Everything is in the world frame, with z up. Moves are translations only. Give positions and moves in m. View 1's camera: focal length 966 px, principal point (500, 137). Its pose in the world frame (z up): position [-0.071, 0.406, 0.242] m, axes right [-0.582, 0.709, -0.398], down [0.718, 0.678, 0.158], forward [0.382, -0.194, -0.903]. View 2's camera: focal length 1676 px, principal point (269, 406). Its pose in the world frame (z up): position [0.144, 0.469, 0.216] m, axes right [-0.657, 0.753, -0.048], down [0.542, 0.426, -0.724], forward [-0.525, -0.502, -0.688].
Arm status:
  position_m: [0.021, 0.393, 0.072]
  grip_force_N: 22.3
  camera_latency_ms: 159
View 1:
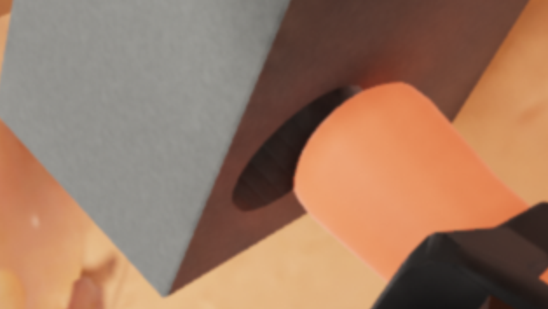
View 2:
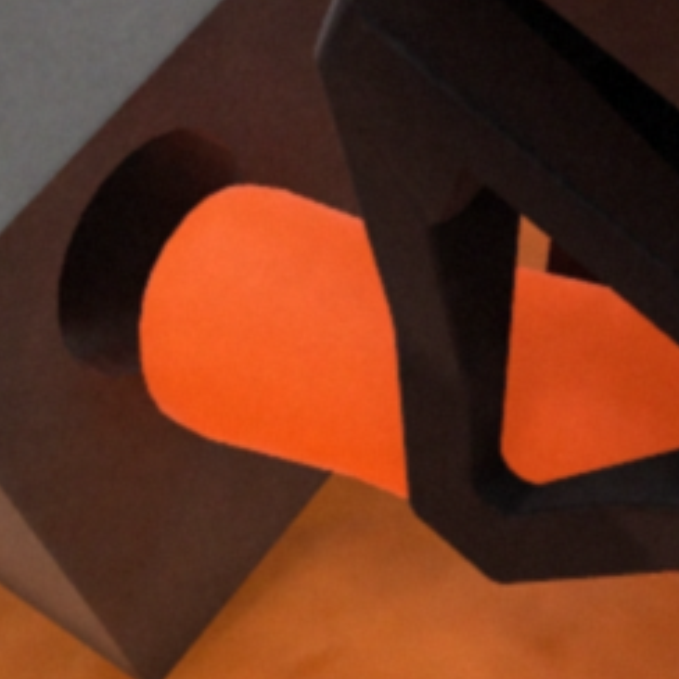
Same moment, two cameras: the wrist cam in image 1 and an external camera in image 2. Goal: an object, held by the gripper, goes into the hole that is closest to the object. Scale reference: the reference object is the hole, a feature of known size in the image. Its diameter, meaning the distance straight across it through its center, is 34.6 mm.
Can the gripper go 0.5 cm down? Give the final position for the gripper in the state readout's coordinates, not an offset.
[0.021, 0.393, 0.067]

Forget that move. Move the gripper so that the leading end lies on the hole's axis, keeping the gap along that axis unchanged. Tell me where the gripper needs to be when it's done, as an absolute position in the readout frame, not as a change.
[0.026, 0.393, 0.081]
